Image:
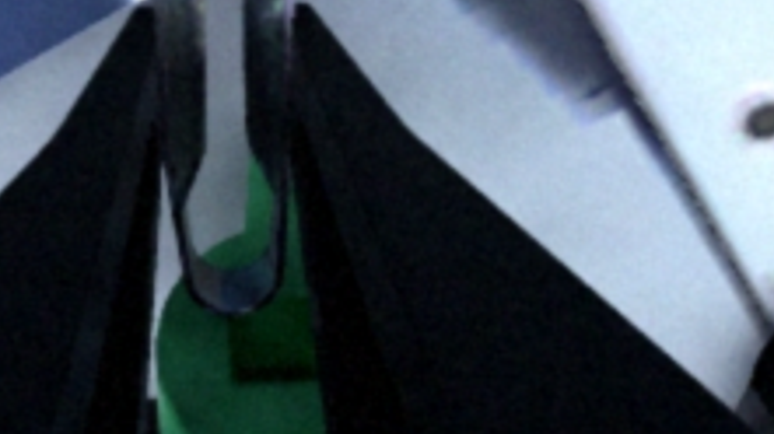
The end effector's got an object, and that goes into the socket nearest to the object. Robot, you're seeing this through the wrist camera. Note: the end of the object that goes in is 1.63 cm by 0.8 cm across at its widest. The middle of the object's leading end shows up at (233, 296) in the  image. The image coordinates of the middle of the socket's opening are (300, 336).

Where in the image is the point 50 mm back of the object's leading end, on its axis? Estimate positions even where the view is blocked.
(227, 23)
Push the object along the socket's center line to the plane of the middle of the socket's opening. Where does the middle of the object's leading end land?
(233, 307)
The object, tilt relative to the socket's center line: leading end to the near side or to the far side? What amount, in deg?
0°
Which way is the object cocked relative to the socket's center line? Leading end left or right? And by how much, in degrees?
0°
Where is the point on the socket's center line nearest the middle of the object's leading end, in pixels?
(300, 325)
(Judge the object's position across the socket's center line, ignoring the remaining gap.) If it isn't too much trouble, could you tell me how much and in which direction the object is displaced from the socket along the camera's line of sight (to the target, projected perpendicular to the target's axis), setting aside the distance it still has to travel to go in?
4.5 mm away from the camera
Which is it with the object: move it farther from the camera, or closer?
Move it closer to the camera, 4.5 mm.
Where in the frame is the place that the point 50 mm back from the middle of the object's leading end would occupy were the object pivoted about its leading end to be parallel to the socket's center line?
(229, 23)
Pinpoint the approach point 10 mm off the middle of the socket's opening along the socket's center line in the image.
(301, 287)
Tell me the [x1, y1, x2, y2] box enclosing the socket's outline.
[226, 294, 383, 383]
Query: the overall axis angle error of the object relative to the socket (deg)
0°
